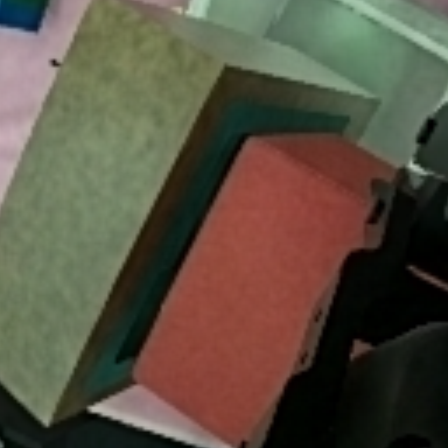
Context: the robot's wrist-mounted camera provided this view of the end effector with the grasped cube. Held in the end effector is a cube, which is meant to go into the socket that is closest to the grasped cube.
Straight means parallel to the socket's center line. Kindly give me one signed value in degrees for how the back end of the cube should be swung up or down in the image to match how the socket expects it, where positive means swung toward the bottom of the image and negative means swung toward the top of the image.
+3°

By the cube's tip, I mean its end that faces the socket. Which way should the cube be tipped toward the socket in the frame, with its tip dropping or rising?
rising

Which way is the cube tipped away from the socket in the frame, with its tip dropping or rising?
dropping

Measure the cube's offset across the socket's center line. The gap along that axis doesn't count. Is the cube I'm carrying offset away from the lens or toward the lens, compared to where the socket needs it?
It's offset toward the lens.

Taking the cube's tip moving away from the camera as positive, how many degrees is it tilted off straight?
-3°
